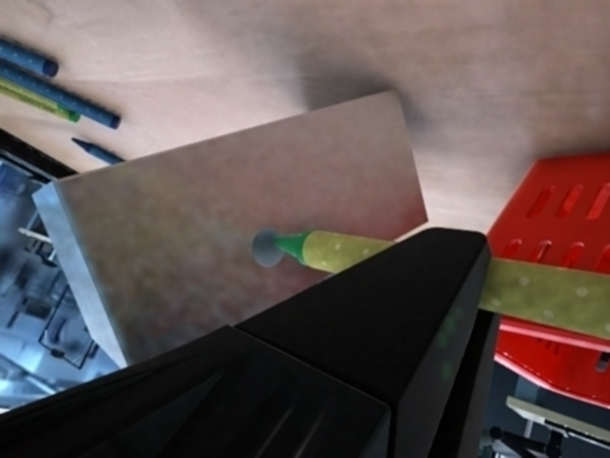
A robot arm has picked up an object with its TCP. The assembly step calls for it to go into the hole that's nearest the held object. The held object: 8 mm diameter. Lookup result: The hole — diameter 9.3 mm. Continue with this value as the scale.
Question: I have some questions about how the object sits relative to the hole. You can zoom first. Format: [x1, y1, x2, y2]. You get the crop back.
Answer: [200, 200, 350, 350]
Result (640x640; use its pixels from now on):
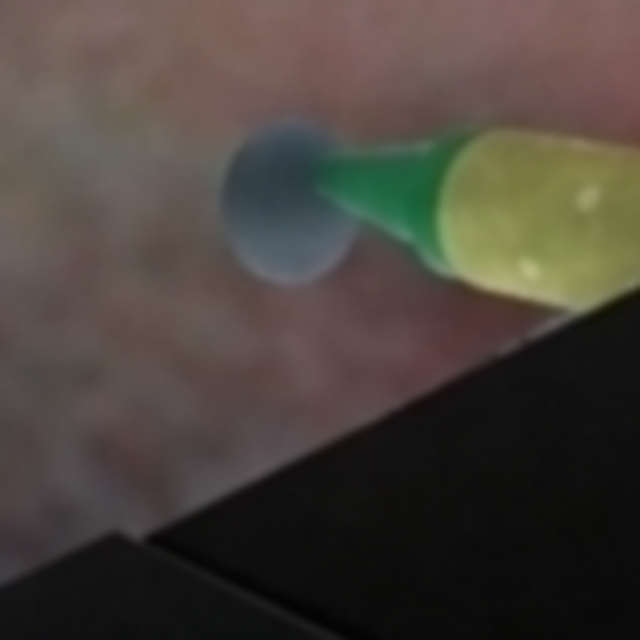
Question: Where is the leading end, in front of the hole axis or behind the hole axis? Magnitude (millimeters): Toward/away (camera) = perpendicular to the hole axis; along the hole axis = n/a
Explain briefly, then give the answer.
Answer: Leading end at (323, 174), hole at (293, 201)
Gap along the axis ≈ 3.0 mm
Pushed straight in, it lands at (296, 172)
Its miss has a component of 0.7 px away from the viewer
Scale that way ≈ 15.23 px/mm
Offset = 0.7 / 15.23 = 0.0 mm
Answer: 0.0 mm
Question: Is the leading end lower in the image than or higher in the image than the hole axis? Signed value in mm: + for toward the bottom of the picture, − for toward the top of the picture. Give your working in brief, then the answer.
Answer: Leading end at (323, 174), hole at (293, 201)
Gap along the axis ≈ 3.0 mm
Pushed straight in, it lands at (296, 172)
Its miss has a component of 29.2 px toward the top of the picture
Scale that way ≈ 17.69 px/mm
Offset = 29.2 / 17.69 = 1.7 mm
Answer: -1.7
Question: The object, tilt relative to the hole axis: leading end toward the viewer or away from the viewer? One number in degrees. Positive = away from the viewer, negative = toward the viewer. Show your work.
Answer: Leading end at (323, 174)
20 mm back along its center line: (584, 225)
If it were straight, that would be at (547, 185)
The difference has a component of 41.7 px away from the viewer
At about 16.51 px/mm, that's 41.7 / 16.51 = 2.5 mm
Its rear end leans asin(2.5 / 20) = 7° that way, so its leading end points toward the viewer
Answer: -7
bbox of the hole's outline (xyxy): [220, 119, 362, 283]
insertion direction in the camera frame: [-0.58, 0.00, 0.82]
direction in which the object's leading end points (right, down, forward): [-0.67, -0.10, 0.74]
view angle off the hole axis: 31°
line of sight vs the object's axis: 39°
